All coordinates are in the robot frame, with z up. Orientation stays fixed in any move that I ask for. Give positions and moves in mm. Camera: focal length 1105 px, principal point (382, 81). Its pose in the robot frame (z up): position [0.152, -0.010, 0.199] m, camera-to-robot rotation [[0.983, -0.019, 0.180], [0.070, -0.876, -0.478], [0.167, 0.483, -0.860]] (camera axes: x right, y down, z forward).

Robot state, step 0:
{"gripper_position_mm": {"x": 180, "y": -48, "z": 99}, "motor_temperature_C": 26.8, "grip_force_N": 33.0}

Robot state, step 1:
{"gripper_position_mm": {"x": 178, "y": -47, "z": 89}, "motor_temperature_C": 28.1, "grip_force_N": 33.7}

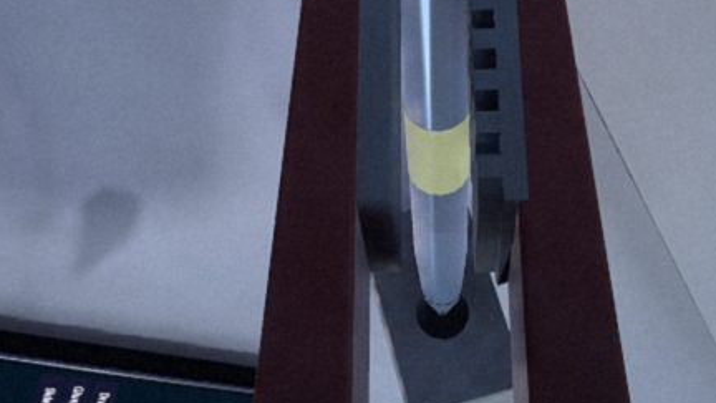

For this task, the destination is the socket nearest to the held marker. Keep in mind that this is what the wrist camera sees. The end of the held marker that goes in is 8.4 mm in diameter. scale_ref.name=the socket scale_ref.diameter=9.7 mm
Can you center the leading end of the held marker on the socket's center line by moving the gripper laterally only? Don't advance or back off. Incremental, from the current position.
{"x": 0, "y": 0, "z": 0}
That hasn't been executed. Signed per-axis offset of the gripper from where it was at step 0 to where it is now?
{"x": -2, "y": 1, "z": -10}
